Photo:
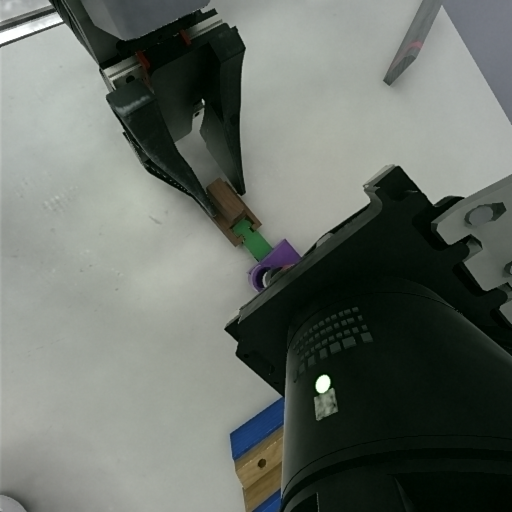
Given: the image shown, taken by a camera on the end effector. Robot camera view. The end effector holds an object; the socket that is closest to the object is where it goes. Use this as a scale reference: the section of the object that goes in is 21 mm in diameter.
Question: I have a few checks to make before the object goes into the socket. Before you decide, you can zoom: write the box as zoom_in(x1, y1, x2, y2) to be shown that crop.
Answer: zoom_in(210, 220, 310, 320)
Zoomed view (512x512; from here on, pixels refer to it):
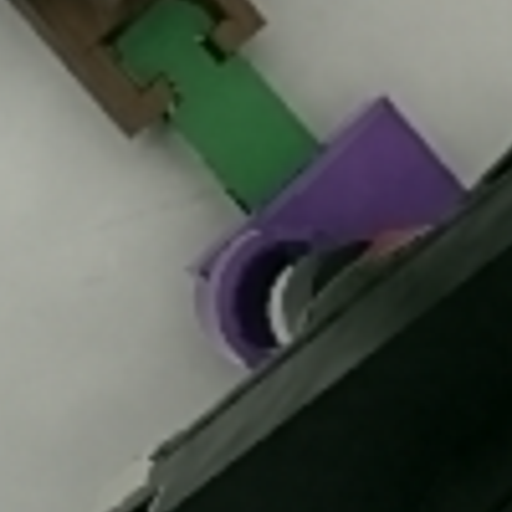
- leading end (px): (313, 309)
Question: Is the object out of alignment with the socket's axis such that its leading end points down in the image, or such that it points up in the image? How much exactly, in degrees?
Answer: Hard to tell from this view: somewhere between 21° up and 25° down. A closer look or another angle would help.
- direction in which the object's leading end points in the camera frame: [-0.30, 0.11, 0.95]
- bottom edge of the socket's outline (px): (282, 363)
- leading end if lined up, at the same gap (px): (304, 304)
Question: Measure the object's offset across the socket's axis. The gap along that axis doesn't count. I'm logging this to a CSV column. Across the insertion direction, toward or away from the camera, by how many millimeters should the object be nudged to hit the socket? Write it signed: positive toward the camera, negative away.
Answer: 2
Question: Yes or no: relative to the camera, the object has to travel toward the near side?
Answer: Yes
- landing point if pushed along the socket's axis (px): (302, 307)
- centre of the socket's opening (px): (292, 302)
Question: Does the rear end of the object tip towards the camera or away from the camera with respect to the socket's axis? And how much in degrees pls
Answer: Can't tell exactly from this view: probably between 13° towards and 33° away. A closer look or another angle would help.
